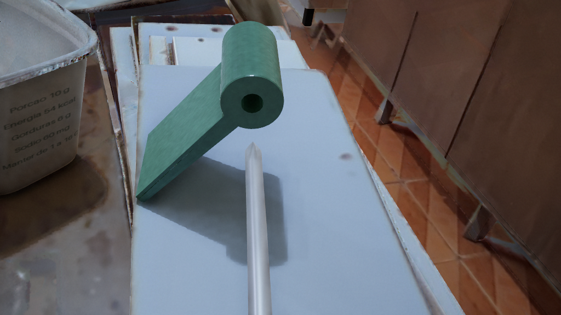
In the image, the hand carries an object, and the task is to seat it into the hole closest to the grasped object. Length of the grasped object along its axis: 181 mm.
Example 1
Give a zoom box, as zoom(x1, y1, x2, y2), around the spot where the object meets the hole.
zoom(160, 30, 350, 220)
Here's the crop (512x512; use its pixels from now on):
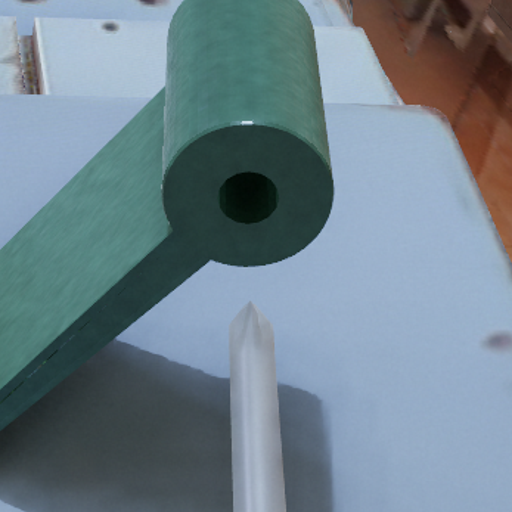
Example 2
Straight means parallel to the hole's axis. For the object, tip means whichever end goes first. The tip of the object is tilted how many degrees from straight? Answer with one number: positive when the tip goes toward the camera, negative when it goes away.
-5.5°
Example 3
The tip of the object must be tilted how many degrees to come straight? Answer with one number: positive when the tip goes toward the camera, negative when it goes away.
+5.5°
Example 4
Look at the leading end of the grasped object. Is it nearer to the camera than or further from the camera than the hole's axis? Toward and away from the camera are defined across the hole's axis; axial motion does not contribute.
nearer
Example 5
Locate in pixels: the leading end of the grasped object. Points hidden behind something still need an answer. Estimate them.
(250, 303)
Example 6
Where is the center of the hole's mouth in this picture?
(248, 198)
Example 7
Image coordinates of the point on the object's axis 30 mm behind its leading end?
(256, 469)
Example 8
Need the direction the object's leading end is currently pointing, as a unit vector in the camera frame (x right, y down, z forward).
[-0.06, -0.55, 0.83]
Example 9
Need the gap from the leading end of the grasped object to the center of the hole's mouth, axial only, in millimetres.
23.9 mm
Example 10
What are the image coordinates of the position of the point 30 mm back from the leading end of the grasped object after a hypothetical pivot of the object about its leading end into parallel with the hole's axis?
(258, 492)
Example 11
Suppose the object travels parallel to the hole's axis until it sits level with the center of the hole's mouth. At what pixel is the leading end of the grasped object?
(245, 186)
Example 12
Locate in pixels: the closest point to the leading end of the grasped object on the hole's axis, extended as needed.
(253, 315)
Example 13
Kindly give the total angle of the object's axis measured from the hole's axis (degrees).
5.5 degrees
